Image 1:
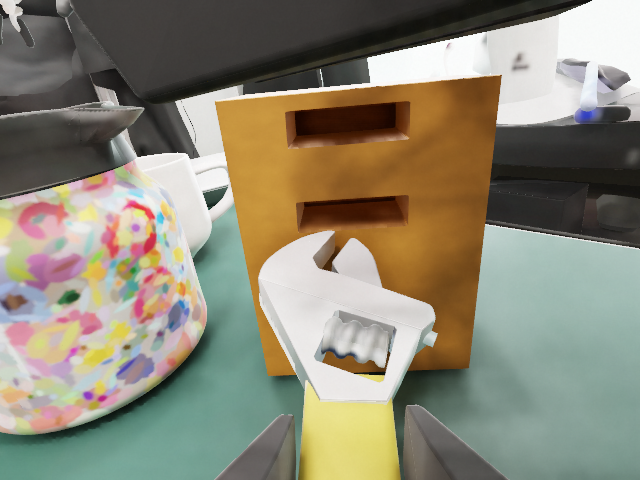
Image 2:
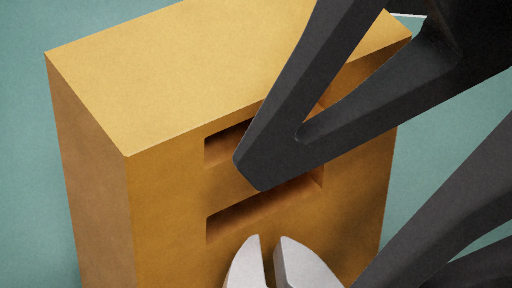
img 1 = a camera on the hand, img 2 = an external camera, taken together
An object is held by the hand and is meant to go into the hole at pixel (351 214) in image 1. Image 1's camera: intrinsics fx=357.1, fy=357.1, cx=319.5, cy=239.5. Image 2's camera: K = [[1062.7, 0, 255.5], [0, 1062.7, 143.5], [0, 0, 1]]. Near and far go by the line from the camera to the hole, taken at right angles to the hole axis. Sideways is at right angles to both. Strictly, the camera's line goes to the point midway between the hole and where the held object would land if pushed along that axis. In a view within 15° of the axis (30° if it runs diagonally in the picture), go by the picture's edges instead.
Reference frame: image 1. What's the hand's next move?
Swing the object's rear end 13.2° closer to the camera, pivoting on its leading end. Twist it 6.1° counterclockwise, as seen from its rear end. Shift the object 9.6 mm right and 8.1 mm closer to the camera. Then push it straight in.
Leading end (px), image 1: [326, 240]
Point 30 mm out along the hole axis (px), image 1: [356, 250]
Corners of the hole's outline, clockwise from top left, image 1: [294, 202], [408, 194], [408, 226], [298, 233]
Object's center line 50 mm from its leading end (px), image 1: [322, 358]
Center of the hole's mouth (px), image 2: [265, 203]
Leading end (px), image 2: [245, 244]
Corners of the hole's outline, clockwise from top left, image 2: [205, 217], [324, 161], [322, 189], [205, 245]
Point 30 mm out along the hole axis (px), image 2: [324, 271]
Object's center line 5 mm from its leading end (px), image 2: [254, 258]
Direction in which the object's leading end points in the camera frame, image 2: [-0.51, -0.75, 0.42]
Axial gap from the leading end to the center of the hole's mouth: 4.7 mm
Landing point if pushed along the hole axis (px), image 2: [237, 234]
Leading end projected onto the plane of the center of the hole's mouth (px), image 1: [327, 235]
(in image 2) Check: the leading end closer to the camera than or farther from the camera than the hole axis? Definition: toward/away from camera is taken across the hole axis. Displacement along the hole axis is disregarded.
Farther
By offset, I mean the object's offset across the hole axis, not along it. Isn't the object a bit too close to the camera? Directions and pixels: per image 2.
No
